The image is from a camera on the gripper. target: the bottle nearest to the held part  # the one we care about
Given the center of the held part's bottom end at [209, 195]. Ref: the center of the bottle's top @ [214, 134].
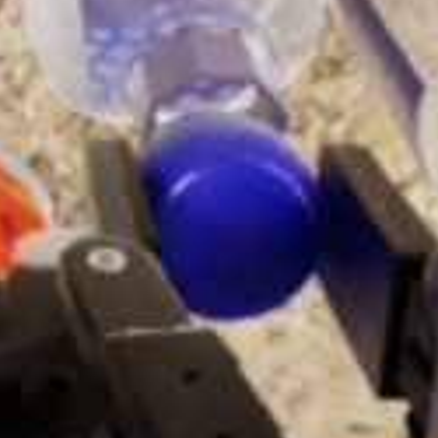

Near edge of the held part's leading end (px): [182, 111]
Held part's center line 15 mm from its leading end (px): [226, 227]
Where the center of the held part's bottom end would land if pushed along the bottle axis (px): [200, 159]

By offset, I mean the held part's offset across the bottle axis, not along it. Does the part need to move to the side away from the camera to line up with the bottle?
No

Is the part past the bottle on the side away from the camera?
Yes

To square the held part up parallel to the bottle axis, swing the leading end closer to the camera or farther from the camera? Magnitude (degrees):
20 degrees closer

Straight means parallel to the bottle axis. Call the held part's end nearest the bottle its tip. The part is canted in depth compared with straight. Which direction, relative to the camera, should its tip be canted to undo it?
Toward the camera
